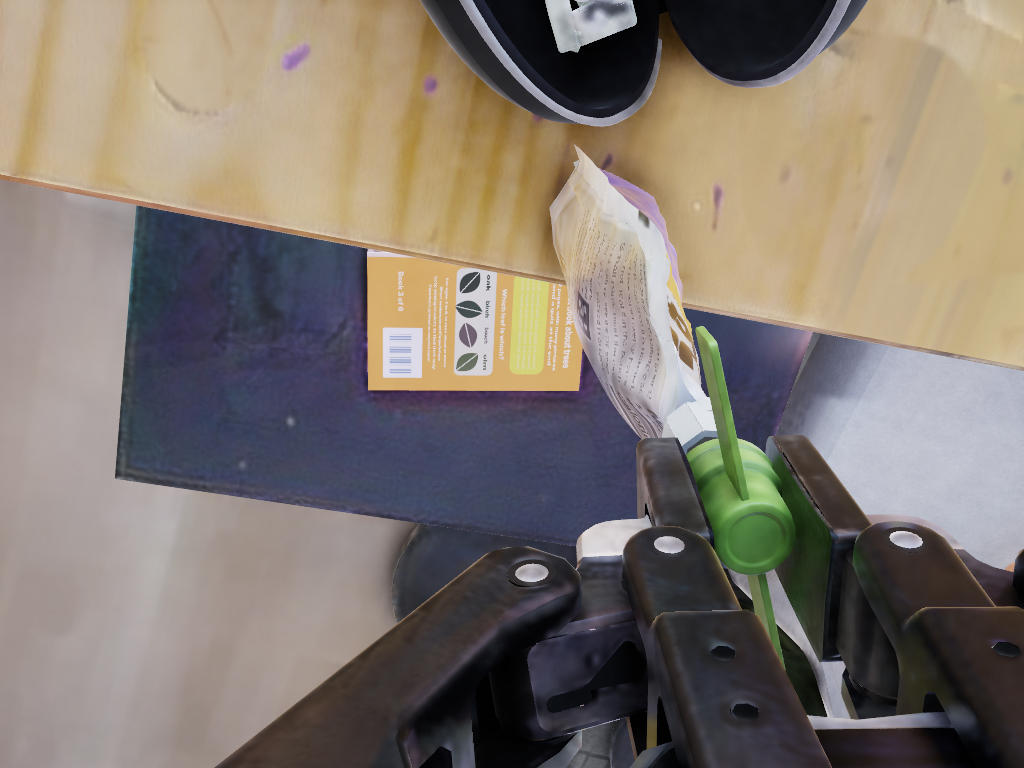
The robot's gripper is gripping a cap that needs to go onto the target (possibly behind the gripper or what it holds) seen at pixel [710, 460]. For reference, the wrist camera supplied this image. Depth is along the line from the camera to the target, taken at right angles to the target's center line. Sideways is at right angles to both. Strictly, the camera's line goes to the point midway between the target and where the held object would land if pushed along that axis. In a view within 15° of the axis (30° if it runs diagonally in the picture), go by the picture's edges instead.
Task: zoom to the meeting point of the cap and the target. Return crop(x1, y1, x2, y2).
crop(640, 410, 850, 620)
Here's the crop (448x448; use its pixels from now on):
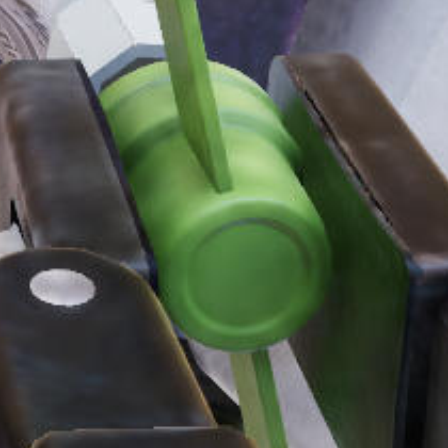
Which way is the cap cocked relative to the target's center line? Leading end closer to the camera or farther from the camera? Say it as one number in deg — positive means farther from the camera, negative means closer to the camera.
4
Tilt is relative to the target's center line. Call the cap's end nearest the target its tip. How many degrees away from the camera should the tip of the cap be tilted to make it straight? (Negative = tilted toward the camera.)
-4°
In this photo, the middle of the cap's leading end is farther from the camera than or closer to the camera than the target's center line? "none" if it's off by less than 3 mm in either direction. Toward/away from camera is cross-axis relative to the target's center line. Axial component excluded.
none
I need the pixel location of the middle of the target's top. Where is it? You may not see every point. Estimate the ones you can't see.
[149, 107]
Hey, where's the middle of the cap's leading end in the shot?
[174, 159]
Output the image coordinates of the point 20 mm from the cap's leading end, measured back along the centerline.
[250, 279]
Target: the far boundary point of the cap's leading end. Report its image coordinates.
[223, 242]
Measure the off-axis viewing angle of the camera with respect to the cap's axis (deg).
30°
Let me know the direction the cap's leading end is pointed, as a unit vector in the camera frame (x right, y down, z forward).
[-0.07, -0.33, 0.94]
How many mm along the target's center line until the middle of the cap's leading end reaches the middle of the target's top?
8.1 mm
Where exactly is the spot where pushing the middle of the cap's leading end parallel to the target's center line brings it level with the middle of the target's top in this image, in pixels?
[147, 112]
